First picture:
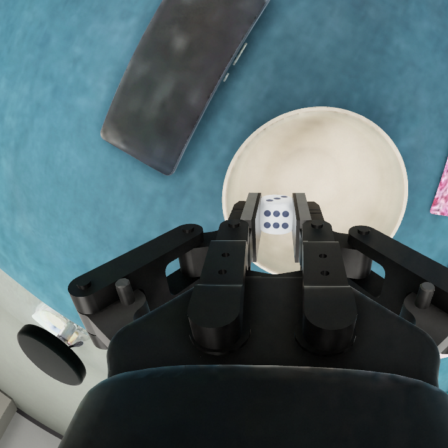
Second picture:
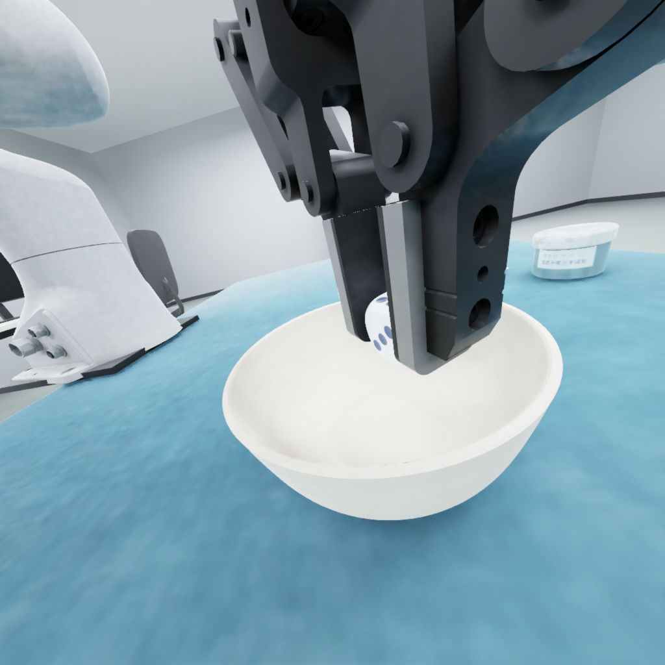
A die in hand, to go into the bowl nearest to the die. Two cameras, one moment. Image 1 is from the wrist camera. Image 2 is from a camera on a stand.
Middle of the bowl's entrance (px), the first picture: (319, 205)
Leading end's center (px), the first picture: (276, 208)
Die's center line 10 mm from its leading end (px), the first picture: (276, 214)
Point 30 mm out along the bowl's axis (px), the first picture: (328, 229)
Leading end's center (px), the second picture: (411, 350)
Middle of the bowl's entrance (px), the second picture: (366, 337)
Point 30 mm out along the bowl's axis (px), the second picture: (351, 263)
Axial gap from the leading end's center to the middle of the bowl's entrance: 4.0 mm
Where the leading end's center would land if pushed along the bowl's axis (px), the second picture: (412, 361)
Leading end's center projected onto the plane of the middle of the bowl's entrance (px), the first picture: (276, 205)
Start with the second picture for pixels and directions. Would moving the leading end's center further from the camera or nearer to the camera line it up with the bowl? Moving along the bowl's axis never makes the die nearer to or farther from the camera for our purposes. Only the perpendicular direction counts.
Further
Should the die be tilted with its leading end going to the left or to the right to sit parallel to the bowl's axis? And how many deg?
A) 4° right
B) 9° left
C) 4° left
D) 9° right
C
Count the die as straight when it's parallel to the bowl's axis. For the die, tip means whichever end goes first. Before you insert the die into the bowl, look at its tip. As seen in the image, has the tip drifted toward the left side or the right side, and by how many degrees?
The right side, 4 degrees
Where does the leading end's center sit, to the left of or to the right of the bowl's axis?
Right
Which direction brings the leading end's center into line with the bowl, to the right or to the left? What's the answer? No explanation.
Left
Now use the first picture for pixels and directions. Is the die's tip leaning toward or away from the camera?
It's leaning away from the camera.
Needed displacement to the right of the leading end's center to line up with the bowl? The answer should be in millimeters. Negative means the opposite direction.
25.0
